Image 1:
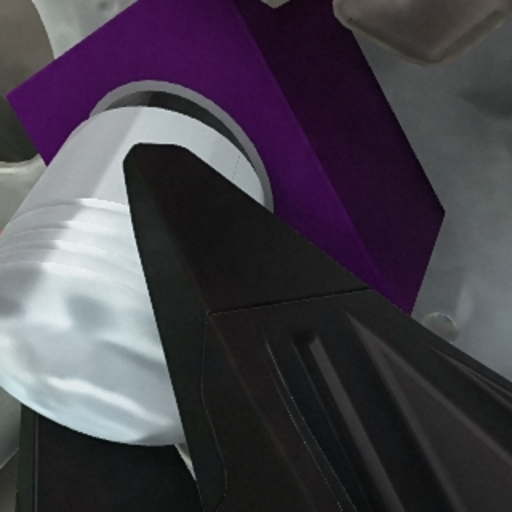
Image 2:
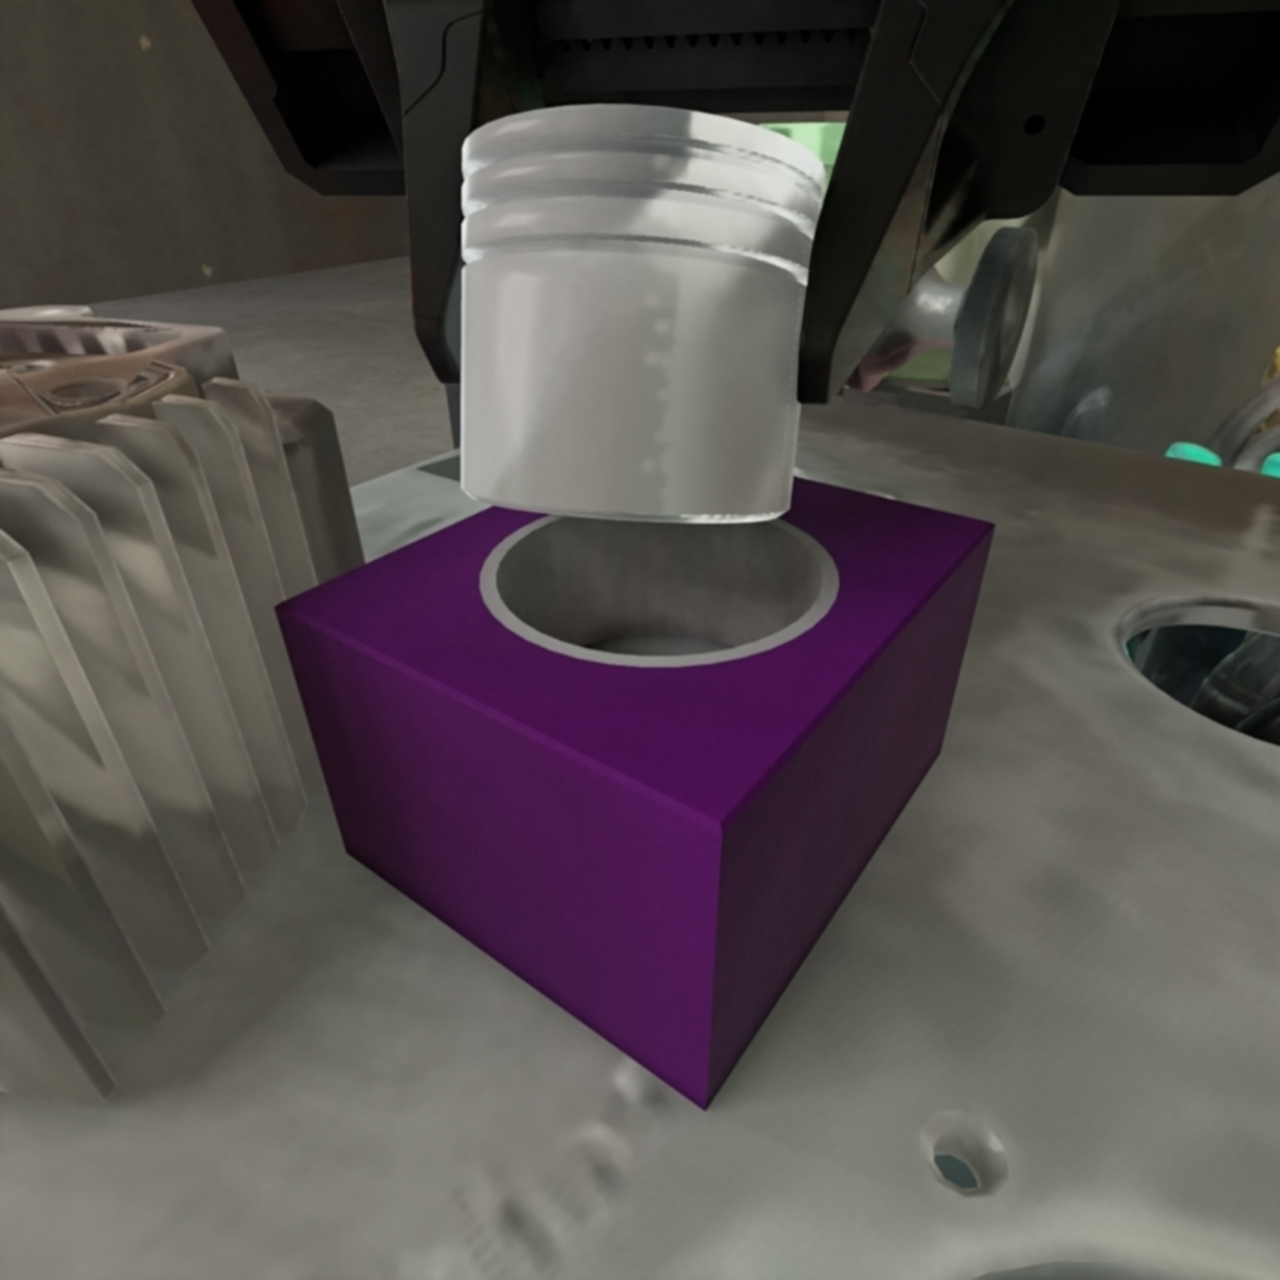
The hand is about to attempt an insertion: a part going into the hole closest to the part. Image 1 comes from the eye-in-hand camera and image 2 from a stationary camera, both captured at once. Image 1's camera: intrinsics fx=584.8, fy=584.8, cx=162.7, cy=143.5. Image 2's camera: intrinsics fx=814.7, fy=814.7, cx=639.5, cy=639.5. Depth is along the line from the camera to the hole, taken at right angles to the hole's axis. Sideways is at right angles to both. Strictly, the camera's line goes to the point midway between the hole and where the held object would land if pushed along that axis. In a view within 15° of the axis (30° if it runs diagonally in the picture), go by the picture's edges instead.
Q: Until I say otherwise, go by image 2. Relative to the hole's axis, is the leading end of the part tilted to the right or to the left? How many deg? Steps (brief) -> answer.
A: Leading end at [626, 502]
30 mm back along its center line: [639, 269]
If it were straight, that would be at [620, 267]
The difference has a component of 17.8 px to the right
At about 8.06 px/mm, that's 17.8 / 8.06 = 2.2 mm
Its rear end leans asin(2.2 / 30) = 4° that way, so its leading end points to the left
Final answer: Left, 4°

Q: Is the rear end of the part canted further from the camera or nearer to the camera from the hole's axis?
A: Further

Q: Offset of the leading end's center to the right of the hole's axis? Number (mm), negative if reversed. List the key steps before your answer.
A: Leading end at [626, 502], hole at [658, 566]
Gap along the axis ≈ 9.0 mm
Pushed straight in, it lands at [627, 561]
Its miss has a component of 31.0 px to the left
Scale that way ≈ 6.96 px/mm
Offset = 31.0 / 6.96 = 4.5 mm
Final answer: -4.5

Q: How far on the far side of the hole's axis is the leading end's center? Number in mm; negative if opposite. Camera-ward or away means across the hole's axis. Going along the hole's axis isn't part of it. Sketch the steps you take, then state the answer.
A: Image 2: leading end at [626, 502], hole at [658, 566]
Image 1: leading end at [159, 195], hole at [168, 187]
Let g be the gap along the axis, d the offset away from image 2's camera, and s the offset to the right in image 2
s ≈ -4.5 mm
In image 2 it looks 8.8 mm out along the axis: 0.89 g + 0.46 d + 0.01 s = 8.8
In image 1 it looks 0.0 mm across the axis (down is positive): 0.92 d + 0.39 s = 0.0
Solving: g = 9.0 mm, d = 1.9 mm
Final answer: 1.9
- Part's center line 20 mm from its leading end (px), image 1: [129, 264]
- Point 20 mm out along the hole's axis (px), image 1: [117, 230]
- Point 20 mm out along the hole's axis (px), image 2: [658, 429]
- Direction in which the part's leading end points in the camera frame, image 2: [-0.06, 0.97, 0.25]
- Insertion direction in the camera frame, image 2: [0.01, 0.84, 0.54]
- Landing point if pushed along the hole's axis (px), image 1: [180, 176]
